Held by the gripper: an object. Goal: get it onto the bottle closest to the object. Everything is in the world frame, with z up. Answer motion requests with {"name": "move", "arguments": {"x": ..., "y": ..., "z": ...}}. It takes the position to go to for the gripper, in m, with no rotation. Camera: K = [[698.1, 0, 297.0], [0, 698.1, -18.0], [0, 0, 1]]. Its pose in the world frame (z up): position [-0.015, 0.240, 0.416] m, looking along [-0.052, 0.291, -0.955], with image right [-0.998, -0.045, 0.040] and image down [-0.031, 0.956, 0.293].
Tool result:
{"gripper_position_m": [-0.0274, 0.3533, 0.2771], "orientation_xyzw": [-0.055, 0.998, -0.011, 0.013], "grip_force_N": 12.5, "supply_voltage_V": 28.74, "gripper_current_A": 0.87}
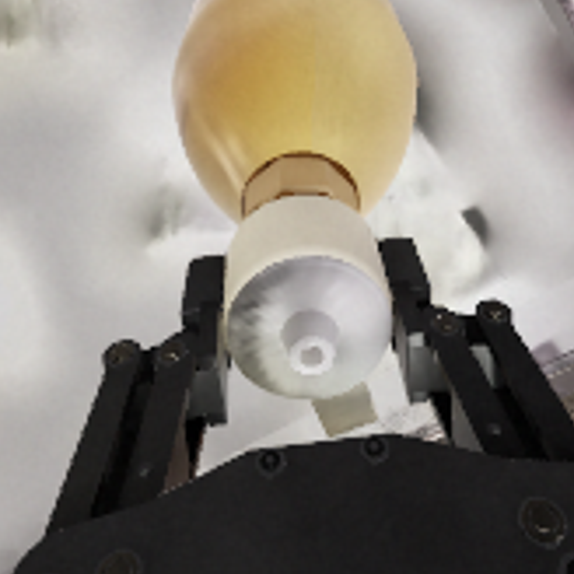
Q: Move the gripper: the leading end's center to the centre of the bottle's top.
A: {"name": "move", "arguments": {"x": -0.0277, "y": 0.3552, "z": 0.2646}}

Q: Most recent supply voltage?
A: 28.74 V
